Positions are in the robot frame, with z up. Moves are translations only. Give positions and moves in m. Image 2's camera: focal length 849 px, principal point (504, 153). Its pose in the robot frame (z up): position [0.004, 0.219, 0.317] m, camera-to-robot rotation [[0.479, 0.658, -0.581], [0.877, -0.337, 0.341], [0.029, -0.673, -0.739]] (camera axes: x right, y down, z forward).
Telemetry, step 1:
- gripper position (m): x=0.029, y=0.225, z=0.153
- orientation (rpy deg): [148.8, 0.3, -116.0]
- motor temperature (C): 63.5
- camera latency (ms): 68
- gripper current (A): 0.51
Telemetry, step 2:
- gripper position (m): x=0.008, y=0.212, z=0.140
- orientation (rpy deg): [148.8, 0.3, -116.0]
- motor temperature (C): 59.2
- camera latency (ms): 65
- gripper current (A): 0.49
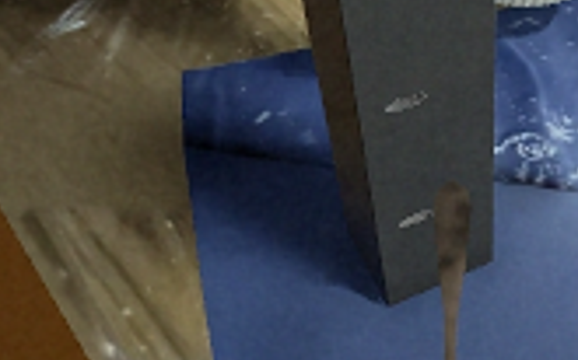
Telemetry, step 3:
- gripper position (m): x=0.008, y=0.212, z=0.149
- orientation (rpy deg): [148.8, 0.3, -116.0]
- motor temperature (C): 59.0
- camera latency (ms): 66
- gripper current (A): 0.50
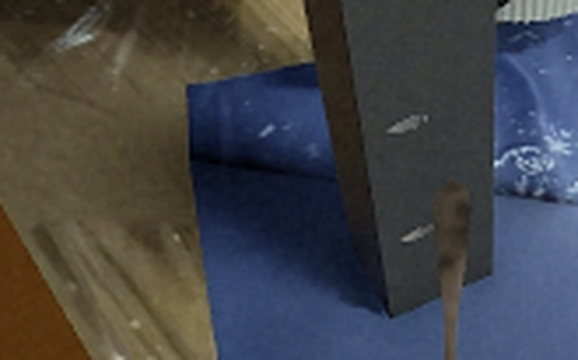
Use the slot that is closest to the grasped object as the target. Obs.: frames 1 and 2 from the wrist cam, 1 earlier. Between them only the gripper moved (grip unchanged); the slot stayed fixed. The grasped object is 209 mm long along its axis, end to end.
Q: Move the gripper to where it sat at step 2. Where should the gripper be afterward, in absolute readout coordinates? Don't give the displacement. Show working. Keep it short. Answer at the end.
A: Now at x=0.008, y=0.212, z=0.149
Move by x=0.000, y=0.000, z=-0.009
x: 0.008 + 0.000 = 0.008
y: 0.212 + 0.000 = 0.212
z: 0.149 - 0.009 = 0.140
Final answer: x=0.008, y=0.212, z=0.140
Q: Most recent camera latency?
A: 66 ms
